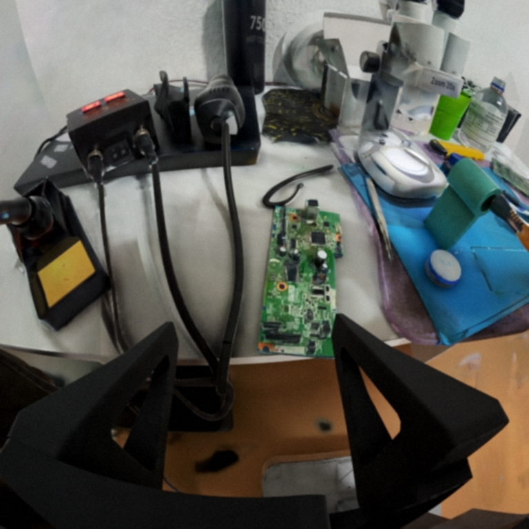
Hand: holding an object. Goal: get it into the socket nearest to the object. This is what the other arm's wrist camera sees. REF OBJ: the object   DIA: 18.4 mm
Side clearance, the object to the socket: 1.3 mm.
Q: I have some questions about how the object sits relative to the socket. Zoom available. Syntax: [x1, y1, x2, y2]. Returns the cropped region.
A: [429, 160, 529, 260]
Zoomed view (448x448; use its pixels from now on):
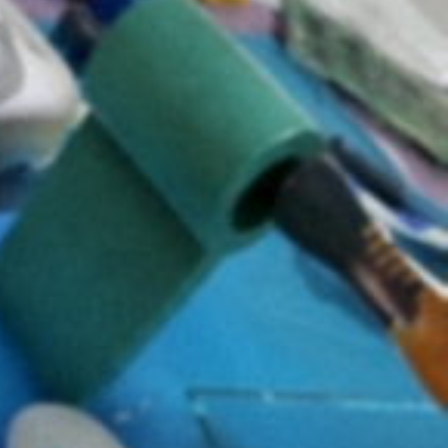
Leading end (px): (294, 185)
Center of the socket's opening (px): (267, 195)
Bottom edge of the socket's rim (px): (232, 231)
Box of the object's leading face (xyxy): [266, 151, 322, 219]
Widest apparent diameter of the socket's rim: 101 px
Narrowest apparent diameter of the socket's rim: 40 px
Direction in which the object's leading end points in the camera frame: [-0.23, -0.75, 0.62]
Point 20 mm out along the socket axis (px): (329, 272)
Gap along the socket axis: 5 mm
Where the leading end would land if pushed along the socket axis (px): (280, 168)
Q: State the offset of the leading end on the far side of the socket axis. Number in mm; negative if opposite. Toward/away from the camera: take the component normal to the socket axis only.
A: -5
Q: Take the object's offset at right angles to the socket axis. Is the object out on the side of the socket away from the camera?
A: No
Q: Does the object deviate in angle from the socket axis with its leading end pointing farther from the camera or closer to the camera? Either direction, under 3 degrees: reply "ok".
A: ok
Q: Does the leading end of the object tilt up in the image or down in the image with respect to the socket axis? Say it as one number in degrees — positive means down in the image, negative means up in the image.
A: 5
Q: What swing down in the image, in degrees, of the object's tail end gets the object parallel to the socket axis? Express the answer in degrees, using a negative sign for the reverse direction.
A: 5
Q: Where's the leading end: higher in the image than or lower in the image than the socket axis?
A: Higher
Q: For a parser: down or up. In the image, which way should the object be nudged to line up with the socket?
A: down
